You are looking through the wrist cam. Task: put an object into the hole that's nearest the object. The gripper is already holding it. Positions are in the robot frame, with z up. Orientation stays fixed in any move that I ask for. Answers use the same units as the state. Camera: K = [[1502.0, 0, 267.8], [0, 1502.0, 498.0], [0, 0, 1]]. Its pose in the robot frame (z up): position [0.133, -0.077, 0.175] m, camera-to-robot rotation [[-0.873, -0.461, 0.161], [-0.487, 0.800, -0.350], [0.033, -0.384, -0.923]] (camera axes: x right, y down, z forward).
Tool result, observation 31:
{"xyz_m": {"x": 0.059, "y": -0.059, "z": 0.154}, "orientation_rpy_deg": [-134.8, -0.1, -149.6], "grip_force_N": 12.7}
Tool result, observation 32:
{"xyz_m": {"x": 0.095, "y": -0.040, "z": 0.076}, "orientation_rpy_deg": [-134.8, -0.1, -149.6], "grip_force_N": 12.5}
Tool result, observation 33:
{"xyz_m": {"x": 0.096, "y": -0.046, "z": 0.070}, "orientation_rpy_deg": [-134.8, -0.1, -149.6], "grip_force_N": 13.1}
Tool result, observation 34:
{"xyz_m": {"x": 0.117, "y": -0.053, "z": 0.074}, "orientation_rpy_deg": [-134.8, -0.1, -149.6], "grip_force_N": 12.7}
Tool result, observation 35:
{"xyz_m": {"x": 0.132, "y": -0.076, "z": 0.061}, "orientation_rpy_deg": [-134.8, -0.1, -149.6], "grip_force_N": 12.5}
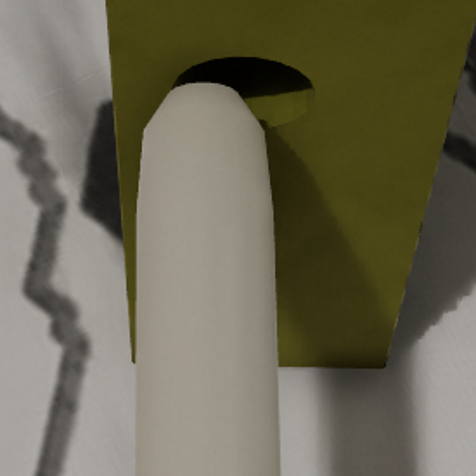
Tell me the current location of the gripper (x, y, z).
{"x": 0.132, "y": -0.076, "z": 0.061}

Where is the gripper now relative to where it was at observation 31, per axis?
{"x": 0.073, "y": -0.017, "z": -0.093}

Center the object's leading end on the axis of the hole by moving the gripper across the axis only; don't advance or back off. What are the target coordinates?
{"x": 0.129, "y": -0.078, "z": 0.059}

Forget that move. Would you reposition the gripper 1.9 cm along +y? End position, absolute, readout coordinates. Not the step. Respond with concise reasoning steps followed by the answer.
Now at {"x": 0.132, "y": -0.076, "z": 0.061}
Move by {"x": 0.000, "y": 0.019, "z": 0.000}
x: 0.132 + 0.000 = 0.132
y: -0.076 + 0.019 = -0.057
z: 0.061 + 0.000 = 0.061
Final answer: {"x": 0.132, "y": -0.057, "z": 0.061}

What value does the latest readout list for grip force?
12.5 N
